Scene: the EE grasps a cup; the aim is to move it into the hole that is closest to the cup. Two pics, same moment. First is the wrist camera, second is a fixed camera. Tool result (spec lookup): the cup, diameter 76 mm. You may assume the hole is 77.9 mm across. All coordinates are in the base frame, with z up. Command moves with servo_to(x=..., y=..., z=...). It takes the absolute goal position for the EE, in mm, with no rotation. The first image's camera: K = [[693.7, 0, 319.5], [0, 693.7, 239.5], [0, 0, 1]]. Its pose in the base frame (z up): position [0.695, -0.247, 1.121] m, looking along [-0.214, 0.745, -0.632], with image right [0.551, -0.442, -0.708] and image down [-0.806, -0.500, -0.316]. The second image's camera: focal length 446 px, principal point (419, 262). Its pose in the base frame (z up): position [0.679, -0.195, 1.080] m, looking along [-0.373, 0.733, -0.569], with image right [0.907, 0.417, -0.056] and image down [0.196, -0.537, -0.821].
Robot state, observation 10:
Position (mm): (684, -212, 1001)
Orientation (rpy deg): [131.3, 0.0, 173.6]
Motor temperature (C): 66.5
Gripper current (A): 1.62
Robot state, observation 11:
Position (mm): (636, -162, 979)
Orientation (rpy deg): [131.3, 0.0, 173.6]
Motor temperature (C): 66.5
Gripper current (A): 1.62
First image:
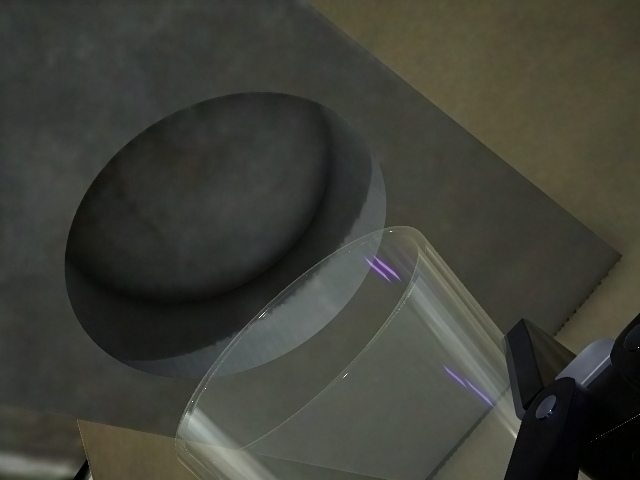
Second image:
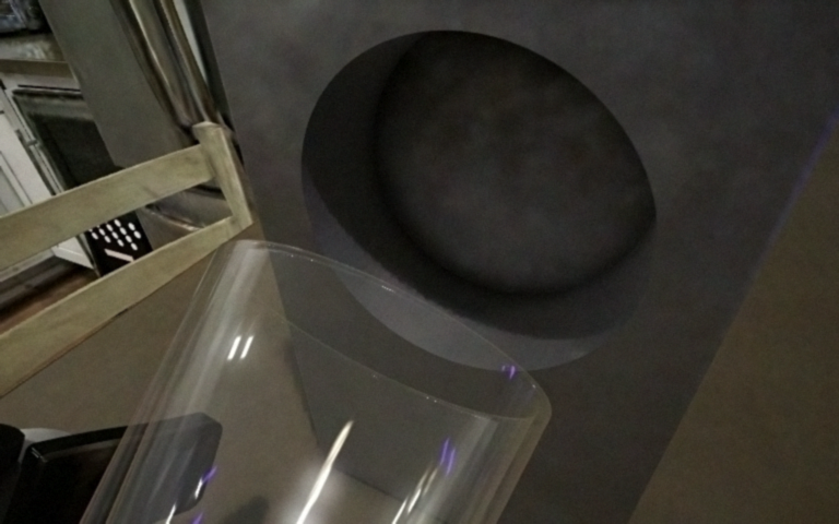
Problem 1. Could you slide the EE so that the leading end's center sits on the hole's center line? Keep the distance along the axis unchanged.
servo_to(x=646, y=-162, z=999)
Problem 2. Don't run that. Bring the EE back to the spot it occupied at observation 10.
servo_to(x=684, y=-212, z=1001)
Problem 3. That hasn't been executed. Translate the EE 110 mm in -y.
servo_to(x=636, y=-272, z=979)
